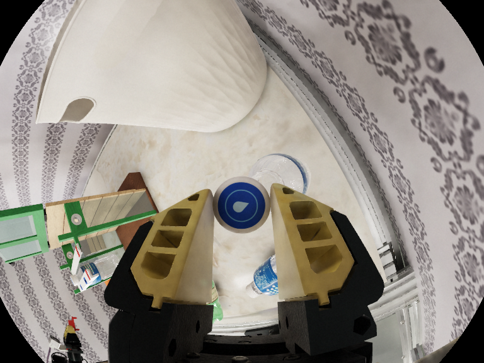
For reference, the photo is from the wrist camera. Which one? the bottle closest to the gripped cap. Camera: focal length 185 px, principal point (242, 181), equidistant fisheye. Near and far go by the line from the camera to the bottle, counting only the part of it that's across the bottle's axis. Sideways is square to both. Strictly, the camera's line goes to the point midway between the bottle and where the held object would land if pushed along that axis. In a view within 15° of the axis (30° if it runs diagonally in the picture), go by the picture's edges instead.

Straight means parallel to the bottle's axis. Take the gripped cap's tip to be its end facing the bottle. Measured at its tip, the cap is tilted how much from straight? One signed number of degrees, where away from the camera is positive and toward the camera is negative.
+22°
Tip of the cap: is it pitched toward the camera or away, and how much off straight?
Away, 22°
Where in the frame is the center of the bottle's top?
(261, 190)
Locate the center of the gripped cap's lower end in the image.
(242, 202)
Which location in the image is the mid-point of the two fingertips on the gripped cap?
(241, 191)
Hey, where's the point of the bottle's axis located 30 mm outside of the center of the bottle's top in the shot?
(246, 197)
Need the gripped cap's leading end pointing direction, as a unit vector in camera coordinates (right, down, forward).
[0.03, -0.01, 1.00]
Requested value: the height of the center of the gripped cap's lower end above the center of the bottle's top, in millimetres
37
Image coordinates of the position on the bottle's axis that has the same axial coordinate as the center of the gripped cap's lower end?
(241, 199)
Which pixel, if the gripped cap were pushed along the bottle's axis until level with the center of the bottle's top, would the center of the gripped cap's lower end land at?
(261, 192)
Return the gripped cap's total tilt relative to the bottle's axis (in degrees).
22
